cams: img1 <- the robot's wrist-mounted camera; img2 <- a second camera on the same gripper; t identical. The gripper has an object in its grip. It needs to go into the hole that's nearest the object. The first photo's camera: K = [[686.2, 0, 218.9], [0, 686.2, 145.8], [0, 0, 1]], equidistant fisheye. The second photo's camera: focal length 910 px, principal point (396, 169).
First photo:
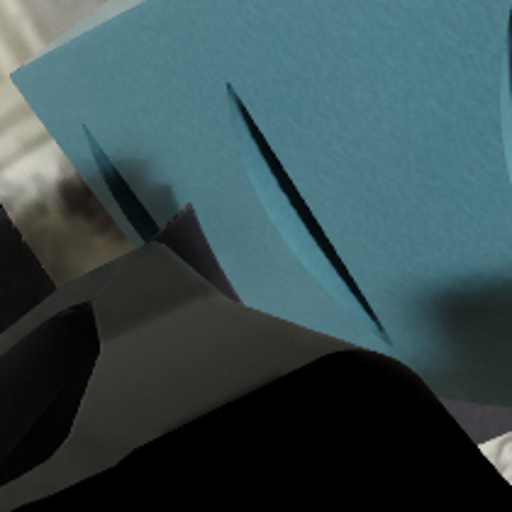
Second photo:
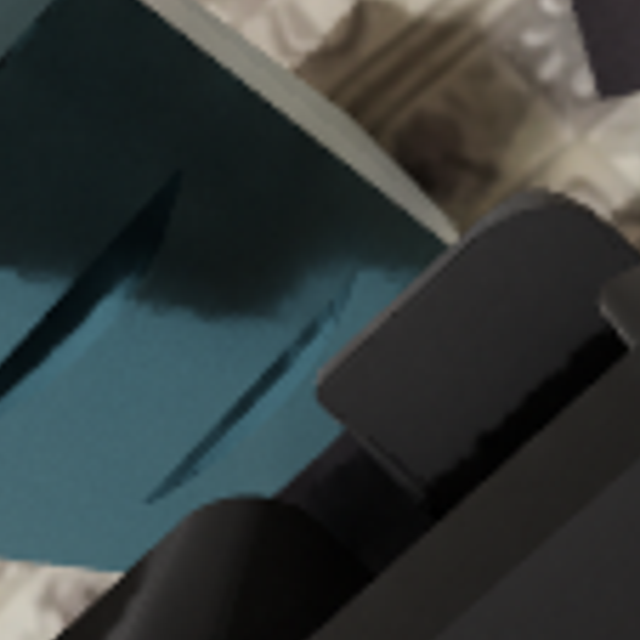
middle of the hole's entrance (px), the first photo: (300, 232)
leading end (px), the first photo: (272, 331)
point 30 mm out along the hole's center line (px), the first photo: (179, 382)
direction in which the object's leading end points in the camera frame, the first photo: [0.66, -0.61, 0.44]
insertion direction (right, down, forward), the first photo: [0.58, -0.60, 0.54]
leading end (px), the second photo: (338, 423)
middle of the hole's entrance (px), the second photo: (262, 399)
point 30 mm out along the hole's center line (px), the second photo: (353, 542)
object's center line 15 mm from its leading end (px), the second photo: (394, 496)
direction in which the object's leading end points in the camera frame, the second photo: [-0.60, -0.59, 0.55]
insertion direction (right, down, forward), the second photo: [-0.54, -0.53, 0.65]
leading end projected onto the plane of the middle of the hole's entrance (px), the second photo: (300, 367)
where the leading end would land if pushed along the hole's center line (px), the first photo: (318, 269)
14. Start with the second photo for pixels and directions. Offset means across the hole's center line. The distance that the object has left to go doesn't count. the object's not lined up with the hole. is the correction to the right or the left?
to the left
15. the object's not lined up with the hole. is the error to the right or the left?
to the right
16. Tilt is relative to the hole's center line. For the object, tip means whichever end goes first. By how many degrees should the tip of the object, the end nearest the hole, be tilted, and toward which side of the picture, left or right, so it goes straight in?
2° to the right
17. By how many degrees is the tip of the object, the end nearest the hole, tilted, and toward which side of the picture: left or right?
2° to the left
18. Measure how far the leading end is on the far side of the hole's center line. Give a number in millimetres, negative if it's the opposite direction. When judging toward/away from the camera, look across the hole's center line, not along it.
-1.4
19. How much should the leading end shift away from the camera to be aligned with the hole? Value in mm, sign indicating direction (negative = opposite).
1.4
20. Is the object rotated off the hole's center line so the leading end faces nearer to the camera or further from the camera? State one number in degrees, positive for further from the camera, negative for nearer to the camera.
-7
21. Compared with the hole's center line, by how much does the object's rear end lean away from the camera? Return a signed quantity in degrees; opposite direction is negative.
7
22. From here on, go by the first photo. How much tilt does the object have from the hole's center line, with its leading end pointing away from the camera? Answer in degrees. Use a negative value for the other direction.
-6
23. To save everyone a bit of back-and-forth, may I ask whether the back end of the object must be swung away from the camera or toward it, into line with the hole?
Toward
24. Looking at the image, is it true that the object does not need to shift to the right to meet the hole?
Yes
